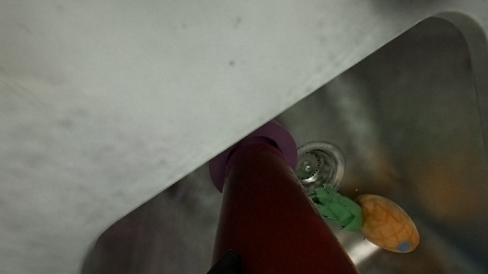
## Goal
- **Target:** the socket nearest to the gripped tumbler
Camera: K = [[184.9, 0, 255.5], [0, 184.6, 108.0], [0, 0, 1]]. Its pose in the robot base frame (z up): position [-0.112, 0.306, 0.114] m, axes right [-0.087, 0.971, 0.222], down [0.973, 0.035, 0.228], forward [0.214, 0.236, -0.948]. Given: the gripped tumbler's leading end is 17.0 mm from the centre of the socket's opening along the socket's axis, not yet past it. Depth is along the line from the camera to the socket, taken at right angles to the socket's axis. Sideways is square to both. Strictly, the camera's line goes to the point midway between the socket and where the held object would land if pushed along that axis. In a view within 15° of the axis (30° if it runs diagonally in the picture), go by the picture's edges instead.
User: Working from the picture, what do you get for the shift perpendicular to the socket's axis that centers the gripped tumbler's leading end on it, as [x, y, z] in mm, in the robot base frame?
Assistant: [2.5, 3.4, 0.0]
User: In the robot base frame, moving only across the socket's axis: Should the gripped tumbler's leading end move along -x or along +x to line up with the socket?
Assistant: +x
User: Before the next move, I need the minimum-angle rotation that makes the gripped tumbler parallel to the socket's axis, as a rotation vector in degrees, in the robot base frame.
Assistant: [-5, -3, 0]
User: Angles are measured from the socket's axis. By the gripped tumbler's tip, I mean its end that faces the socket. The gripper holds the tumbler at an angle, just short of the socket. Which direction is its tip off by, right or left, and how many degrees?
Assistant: Right, 6 degrees
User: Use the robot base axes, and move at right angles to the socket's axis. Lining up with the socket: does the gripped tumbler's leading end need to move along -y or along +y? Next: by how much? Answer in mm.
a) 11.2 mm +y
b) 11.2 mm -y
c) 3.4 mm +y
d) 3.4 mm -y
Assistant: c
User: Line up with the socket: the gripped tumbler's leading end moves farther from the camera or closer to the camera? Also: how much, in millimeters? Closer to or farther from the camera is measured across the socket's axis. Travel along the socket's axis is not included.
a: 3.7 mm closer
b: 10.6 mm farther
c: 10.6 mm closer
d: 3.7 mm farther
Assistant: d
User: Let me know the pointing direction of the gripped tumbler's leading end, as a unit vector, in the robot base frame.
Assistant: [-0.06, 0.09, -0.99]
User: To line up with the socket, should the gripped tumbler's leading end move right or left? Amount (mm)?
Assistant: 2.0 mm right
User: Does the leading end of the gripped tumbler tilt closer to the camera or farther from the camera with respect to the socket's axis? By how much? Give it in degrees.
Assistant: 1 degree closer
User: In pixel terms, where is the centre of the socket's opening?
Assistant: (255, 163)
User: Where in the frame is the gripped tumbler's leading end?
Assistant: (256, 169)
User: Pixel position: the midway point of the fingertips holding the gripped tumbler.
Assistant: (228, 268)
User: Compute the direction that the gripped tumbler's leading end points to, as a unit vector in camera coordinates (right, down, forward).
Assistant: [-0.13, -0.28, 0.95]
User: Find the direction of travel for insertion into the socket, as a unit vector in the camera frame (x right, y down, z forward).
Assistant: [-0.22, -0.23, 0.95]
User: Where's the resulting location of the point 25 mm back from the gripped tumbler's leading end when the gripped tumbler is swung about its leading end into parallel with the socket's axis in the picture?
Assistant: (261, 182)
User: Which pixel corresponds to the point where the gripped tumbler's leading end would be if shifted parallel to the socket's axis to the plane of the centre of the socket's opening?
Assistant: (253, 161)
